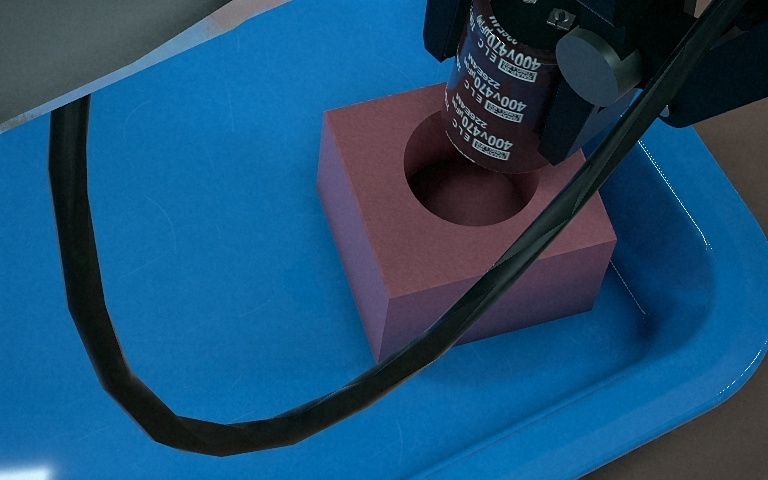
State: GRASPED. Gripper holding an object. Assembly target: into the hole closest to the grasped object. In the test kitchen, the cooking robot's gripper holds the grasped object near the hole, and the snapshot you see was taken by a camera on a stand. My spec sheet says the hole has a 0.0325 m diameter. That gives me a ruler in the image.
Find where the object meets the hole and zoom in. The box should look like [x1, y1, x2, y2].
[360, 0, 690, 330]
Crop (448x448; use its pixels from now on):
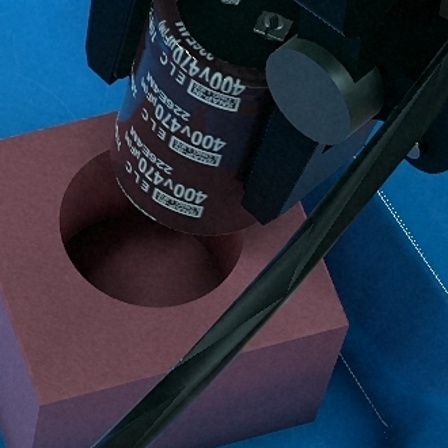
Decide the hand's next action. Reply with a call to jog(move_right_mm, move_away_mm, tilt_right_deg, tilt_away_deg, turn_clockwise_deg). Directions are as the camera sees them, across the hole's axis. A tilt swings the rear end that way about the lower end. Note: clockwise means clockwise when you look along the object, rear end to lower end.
jog(-5.3, -12.2, -3, -5, 0)
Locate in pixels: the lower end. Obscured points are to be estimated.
x=198, y=161
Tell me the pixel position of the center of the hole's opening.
x=152, y=223
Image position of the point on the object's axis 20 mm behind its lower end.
x=220, y=97
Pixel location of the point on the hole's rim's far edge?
x=170, y=144
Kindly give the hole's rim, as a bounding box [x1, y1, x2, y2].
[59, 142, 244, 307]
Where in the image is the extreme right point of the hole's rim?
x=243, y=245
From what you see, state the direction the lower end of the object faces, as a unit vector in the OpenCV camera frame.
[-0.14, 0.50, 0.85]
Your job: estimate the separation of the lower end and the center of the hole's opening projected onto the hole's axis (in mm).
4
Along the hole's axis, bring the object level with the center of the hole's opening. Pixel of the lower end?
x=195, y=171
